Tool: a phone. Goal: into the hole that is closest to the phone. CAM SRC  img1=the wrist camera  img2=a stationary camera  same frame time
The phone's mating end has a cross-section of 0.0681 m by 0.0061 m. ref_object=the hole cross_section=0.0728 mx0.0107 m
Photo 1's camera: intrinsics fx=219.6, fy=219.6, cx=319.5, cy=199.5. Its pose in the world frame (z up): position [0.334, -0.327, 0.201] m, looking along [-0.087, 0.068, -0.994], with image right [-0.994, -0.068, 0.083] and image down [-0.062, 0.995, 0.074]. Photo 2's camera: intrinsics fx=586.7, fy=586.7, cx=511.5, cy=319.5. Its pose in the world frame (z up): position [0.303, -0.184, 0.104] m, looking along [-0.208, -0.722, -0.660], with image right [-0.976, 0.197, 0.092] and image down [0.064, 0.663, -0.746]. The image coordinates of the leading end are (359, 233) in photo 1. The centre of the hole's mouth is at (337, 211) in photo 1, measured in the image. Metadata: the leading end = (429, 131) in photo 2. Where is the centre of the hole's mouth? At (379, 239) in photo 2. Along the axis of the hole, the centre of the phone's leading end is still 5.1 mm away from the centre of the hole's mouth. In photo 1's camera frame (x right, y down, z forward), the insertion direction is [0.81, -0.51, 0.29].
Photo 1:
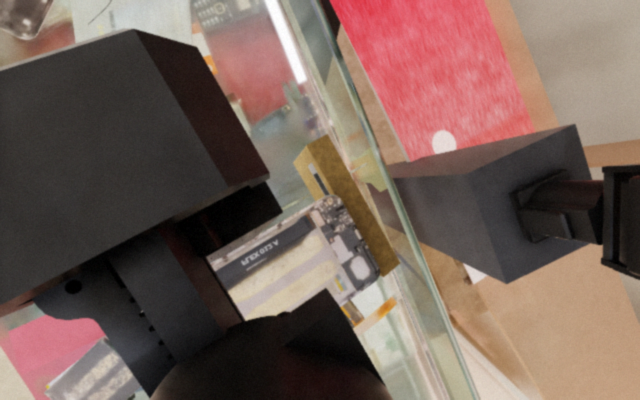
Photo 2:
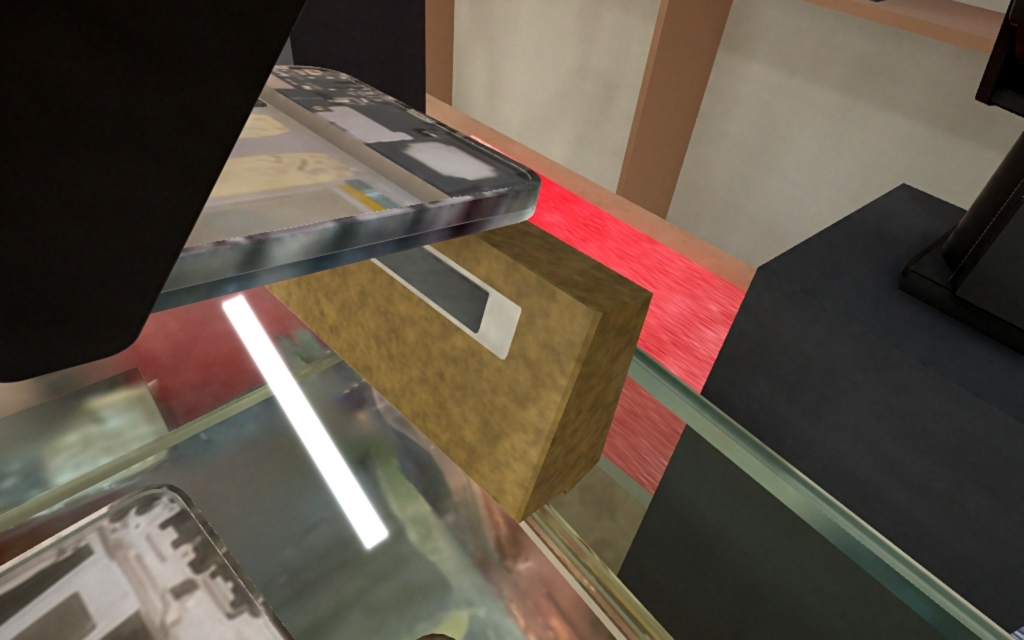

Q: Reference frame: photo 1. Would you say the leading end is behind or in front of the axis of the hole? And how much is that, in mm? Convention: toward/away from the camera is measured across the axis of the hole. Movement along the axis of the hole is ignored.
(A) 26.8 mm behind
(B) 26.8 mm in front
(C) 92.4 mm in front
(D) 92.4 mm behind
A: B
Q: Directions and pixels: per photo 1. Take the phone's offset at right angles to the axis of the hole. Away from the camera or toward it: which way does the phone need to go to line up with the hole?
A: away
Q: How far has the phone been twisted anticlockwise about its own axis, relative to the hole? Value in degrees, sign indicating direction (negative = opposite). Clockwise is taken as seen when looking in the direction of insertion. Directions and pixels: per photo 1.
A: 0
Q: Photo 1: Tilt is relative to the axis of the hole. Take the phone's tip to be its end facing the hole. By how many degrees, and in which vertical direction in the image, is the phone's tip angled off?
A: 2° down
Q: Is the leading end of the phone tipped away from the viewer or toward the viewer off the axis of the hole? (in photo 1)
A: Toward
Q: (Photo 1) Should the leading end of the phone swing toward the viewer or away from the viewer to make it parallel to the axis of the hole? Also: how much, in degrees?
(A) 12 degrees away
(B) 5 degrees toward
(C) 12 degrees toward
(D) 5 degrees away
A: D
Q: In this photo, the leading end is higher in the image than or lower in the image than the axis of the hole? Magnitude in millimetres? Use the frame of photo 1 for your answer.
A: 22.5 mm lower
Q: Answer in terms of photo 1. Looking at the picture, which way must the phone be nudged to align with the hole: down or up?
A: Up
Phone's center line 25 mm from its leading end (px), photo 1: (329, 253)
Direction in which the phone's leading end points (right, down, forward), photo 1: [0.84, -0.50, 0.21]
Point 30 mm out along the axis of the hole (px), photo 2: (260, 256)
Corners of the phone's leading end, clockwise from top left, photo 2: (342, 70), (546, 175), (538, 208), (341, 98)
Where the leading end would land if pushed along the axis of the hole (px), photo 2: (448, 131)
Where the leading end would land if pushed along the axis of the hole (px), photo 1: (364, 229)
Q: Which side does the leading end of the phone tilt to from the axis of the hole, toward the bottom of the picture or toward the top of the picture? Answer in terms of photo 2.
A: Up
